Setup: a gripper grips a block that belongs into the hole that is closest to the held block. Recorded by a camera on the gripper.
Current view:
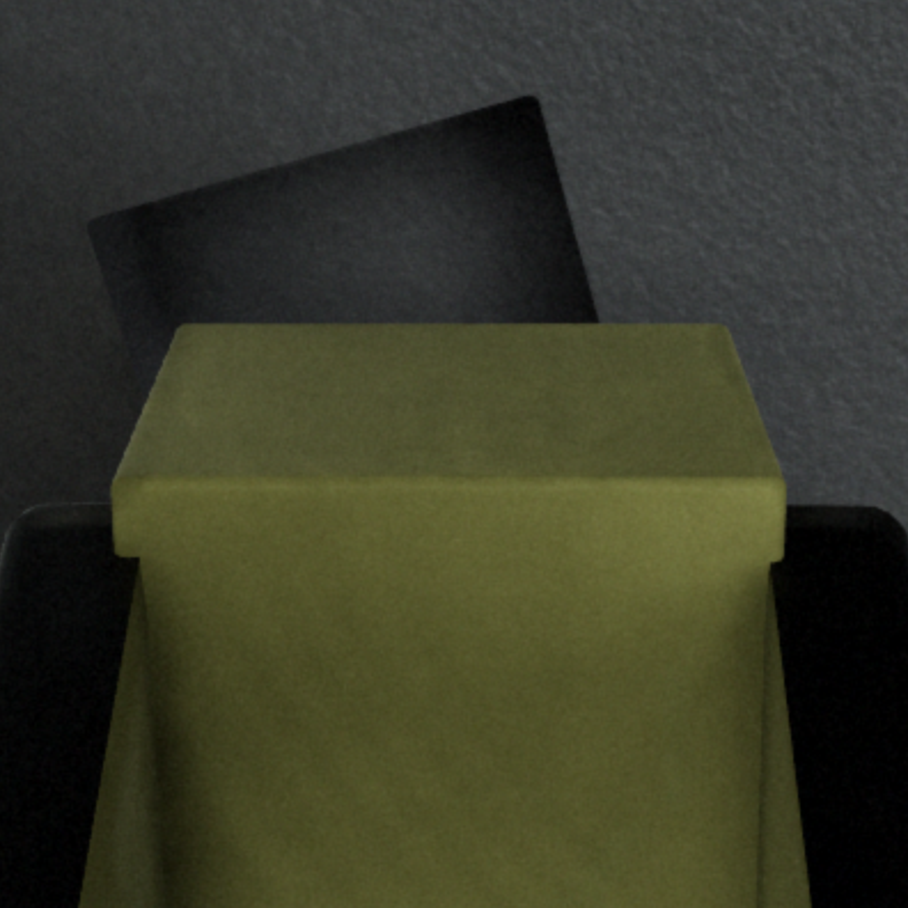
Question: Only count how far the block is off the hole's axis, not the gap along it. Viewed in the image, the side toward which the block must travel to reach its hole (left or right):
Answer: Left
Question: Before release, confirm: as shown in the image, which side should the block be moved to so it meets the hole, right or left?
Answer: Left
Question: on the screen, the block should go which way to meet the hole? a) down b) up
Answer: b
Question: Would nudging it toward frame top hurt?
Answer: No
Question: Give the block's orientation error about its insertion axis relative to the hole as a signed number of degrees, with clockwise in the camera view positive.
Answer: 16°
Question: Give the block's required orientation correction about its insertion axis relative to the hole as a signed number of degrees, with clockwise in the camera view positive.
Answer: -16°
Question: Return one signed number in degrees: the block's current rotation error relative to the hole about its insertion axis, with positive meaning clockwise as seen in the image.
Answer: 16
